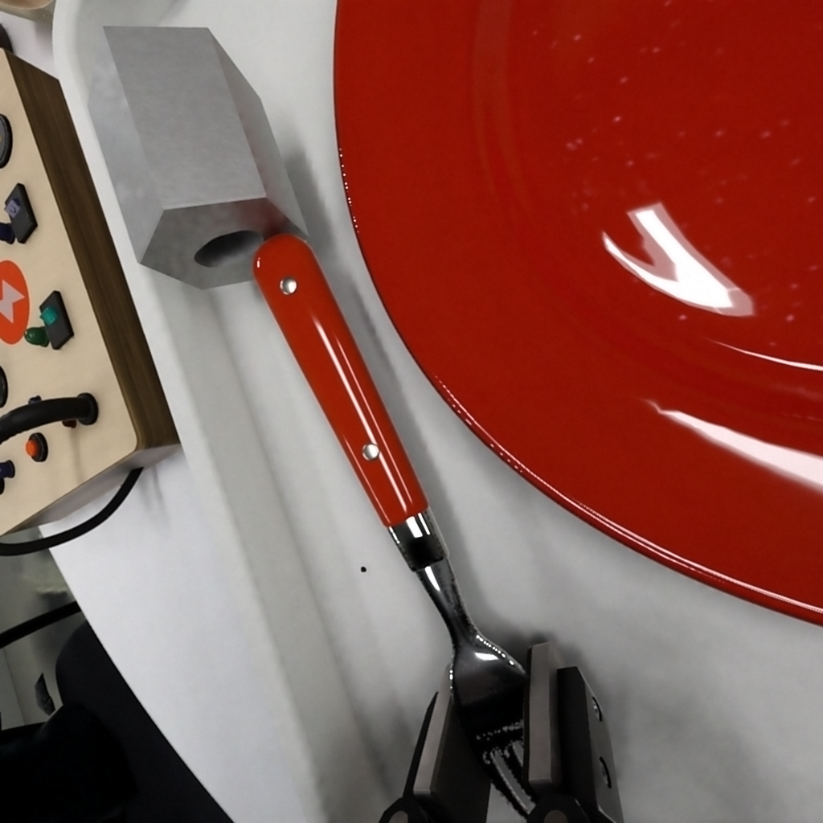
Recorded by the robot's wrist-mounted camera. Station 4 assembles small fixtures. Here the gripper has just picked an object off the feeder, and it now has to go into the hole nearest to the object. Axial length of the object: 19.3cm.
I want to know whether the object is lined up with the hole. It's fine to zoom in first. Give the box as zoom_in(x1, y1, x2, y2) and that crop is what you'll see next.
zoom_in(120, 210, 390, 480)
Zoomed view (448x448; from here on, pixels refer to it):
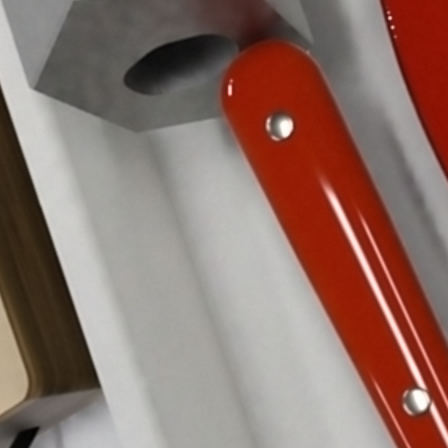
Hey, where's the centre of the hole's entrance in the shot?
(182, 66)
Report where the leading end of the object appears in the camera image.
(252, 50)
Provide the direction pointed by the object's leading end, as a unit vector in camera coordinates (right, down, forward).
[-0.44, -0.90, 0.05]
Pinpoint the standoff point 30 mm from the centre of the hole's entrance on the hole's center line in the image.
(237, 229)
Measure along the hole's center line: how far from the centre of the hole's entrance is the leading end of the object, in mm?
0.4 mm
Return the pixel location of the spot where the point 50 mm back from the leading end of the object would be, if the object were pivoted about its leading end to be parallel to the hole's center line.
(346, 320)
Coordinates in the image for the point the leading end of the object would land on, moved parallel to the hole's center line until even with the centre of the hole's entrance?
(251, 48)
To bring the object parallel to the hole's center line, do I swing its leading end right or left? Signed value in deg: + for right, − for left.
6
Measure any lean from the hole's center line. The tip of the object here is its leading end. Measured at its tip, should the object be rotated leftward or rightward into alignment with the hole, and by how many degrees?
Rightward, 6°
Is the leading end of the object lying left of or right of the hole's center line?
right
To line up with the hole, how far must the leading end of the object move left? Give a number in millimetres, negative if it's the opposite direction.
11.9
